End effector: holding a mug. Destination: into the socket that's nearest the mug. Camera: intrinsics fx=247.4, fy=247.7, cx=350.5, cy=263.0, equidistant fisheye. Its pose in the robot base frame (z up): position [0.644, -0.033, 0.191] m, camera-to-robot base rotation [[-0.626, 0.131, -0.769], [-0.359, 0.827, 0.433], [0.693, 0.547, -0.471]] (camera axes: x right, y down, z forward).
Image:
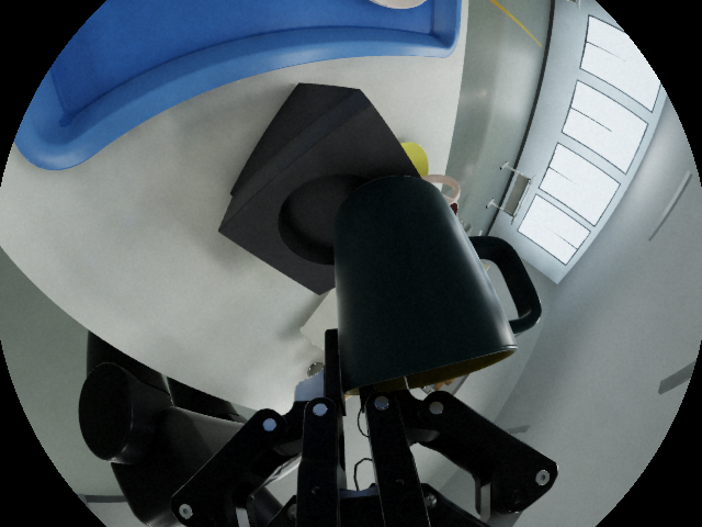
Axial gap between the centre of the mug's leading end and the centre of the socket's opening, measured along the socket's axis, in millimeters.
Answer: 4 mm
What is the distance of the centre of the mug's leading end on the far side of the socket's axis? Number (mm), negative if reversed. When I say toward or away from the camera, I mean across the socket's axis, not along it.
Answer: -1
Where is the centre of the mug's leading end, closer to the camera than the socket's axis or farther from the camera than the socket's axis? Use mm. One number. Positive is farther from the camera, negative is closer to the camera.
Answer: -1
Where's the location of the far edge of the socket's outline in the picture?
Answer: x=349, y=263
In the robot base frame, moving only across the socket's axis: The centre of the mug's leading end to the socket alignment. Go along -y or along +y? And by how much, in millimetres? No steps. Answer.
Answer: +y, 20 mm
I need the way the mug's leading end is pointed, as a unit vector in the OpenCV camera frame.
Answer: [-0.11, -0.82, 0.57]
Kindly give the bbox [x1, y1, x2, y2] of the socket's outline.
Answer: [277, 174, 396, 265]
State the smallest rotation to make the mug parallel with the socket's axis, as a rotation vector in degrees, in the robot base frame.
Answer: [3, 3, -3]
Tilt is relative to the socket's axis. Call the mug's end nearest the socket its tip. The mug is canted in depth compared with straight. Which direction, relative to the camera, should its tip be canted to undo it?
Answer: Away from the camera
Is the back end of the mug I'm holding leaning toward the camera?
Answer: No.
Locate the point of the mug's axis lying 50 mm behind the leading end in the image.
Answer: x=409, y=285
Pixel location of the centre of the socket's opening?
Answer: x=337, y=226
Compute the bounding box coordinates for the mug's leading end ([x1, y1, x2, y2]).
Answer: [336, 174, 441, 251]
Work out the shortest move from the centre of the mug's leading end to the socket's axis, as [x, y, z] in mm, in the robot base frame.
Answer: [19.2, 20.4, -21.1]
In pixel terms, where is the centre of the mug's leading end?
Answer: x=390, y=218
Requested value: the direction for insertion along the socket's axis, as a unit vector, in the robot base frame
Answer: [-0.53, -0.31, -0.79]
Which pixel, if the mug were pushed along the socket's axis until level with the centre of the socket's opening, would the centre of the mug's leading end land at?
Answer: x=388, y=214
